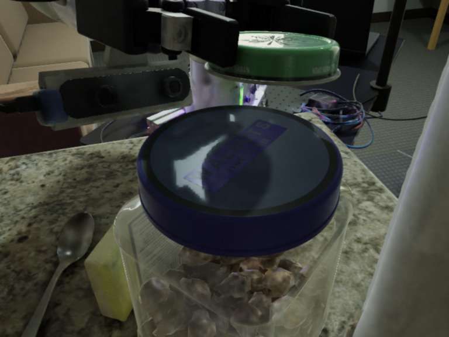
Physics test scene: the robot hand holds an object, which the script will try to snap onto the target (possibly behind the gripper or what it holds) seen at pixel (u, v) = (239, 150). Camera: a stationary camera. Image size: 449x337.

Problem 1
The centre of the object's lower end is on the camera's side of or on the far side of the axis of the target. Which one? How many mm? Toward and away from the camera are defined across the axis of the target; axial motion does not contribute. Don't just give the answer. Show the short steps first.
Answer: Lower end at (271, 70), target at (239, 150)
Gap along the axis ≈ 37.1 mm
Pushed straight on, it lands at (267, 127)
Its miss has a component of 23.5 px away from the camera
Scale that way ≈ 0.91 px/mm
Offset = 23.5 / 0.91 = 25.8 mm
Answer: 25.8 mm to the far side

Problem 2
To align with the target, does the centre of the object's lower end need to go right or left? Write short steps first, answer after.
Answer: Lower end at (271, 70), target at (239, 150)
Gap along the axis ≈ 37.1 mm
Pushed straight on, it lands at (267, 127)
Its miss has a component of 27.3 px right
Scale that way ≈ 1.71 px/mm
Offset = 27.3 / 1.71 = 16.0 mm
Answer: Left

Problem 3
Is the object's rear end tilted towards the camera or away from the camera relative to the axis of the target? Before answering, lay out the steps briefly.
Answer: Lower end at (271, 70)
10 mm back along its center line: (272, 51)
If it were straight, that would be at (272, 52)
The difference has a component of 1.3 px away from the camera
At about 0.66 px/mm, that's 1.3 / 0.66 = 2.0 mm
Its rear end leans asin(2.0 / 10) = 12° that way, so its lower end points towards the camera
Answer: Away
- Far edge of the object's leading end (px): (269, 58)
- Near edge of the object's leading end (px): (273, 85)
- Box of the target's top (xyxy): [137, 104, 342, 220]
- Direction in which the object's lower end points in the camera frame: [-0.03, 0.91, 0.42]
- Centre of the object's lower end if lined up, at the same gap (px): (240, 89)
